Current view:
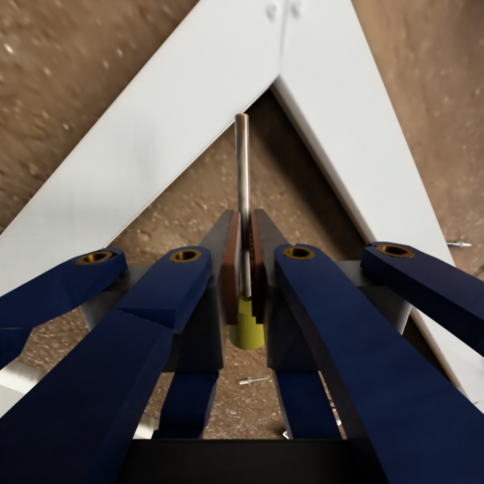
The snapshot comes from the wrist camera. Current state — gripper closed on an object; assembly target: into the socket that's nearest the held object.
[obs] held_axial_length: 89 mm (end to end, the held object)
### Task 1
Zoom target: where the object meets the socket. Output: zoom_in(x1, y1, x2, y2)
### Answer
zoom_in(190, 230, 290, 330)
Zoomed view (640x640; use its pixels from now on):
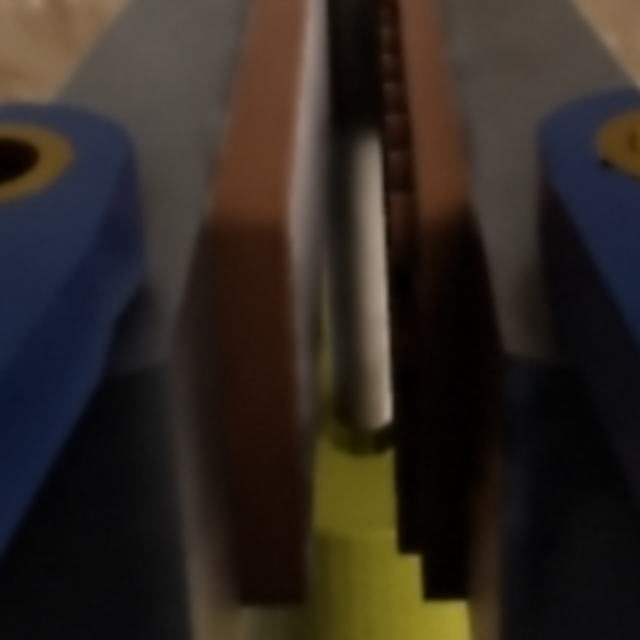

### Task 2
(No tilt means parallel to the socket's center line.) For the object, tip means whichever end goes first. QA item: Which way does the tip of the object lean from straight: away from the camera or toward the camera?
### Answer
The tip leans 5° toward the camera.

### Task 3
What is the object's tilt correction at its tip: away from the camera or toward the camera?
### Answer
The tip needs 5° away from the camera.
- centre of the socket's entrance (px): (364, 429)
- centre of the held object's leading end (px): (363, 414)
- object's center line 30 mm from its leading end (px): (354, 100)
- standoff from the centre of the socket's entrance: 2 mm
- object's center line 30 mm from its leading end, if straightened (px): (352, 113)
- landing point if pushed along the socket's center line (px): (363, 430)
